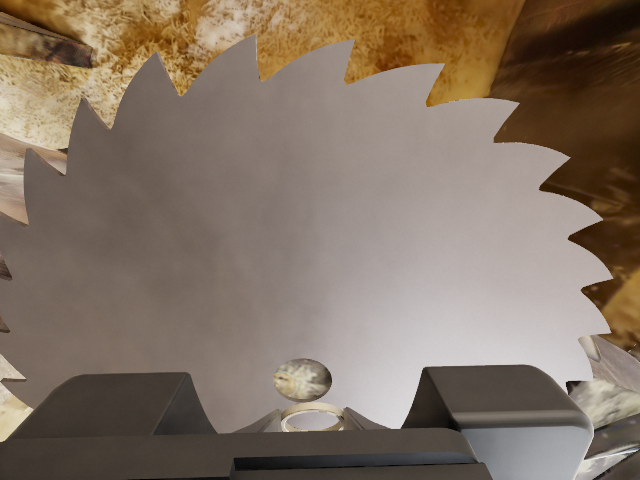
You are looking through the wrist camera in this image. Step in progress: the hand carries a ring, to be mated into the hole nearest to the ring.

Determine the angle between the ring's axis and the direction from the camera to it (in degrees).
66.2°
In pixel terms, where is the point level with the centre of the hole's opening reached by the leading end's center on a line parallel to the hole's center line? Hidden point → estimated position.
(312, 384)
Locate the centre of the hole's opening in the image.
(302, 381)
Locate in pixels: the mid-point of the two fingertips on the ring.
(311, 416)
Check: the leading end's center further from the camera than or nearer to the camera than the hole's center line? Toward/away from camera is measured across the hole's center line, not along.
further
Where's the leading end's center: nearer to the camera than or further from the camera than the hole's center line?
further
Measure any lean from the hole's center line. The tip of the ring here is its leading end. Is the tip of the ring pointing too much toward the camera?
Yes
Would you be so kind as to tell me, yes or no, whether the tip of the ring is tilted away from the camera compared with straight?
No
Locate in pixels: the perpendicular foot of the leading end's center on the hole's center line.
(301, 414)
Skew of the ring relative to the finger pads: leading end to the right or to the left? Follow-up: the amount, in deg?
Hard to tell from this view: probably between 14.0° left and 18.0° right. A closer look or another angle would help.
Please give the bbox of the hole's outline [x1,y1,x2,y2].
[273, 358, 331, 402]
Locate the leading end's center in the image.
(312, 417)
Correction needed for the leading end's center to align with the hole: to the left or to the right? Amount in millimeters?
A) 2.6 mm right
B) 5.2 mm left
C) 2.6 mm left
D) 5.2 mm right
B
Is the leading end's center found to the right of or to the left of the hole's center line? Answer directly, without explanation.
right
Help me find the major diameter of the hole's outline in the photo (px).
59 px
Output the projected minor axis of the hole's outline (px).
44 px
